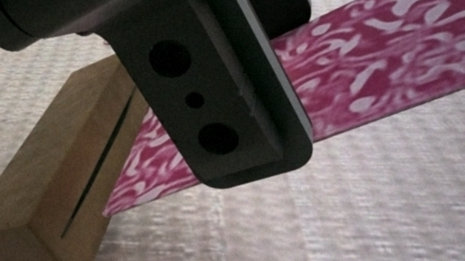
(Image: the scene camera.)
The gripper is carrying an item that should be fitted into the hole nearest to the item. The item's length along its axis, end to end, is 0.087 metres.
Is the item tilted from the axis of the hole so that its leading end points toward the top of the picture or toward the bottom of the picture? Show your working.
Leading end at (130, 150)
50 mm back along its center line: (306, 75)
If it were straight, that would be at (314, 92)
The difference has a component of 19.1 px toward the top of the picture
At about 4.42 px/mm, that's 19.1 / 4.42 = 4.3 mm
Its back end leans asin(4.3 / 50) = 5° that way, so its leading end points toward the bottom of the picture
Final answer: Down
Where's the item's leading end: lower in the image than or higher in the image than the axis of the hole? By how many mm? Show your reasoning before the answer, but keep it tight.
Leading end at (130, 150), hole at (106, 150)
Gap along the axis ≈ 6.3 mm
Pushed straight in, it lands at (111, 155)
Its miss has a component of 6.7 px toward the bottom of the picture
Scale that way ≈ 3.49 px/mm
Offset = 6.7 / 3.49 = 1.9 mm
Final answer: 1.9 mm lower
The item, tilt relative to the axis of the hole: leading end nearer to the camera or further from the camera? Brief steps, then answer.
If it were straight, the item would be seen about 61° from end-on
It's seen about 59° from end-on
Its back end leans 61 - 59 = 2° nearer to the camera, so its leading end points further from the camera
Final answer: Further
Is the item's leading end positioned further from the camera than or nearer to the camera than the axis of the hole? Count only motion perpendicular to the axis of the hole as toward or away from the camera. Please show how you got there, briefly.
Leading end at (130, 150), hole at (106, 150)
Gap along the axis ≈ 6.3 mm
Pushed straight in, it lands at (111, 155)
Its miss has a component of 2.7 px further from the camera
Scale that way ≈ 1.79 px/mm
Offset = 2.7 / 1.79 = 1.5 mm
Final answer: Further
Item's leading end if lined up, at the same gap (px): (125, 144)
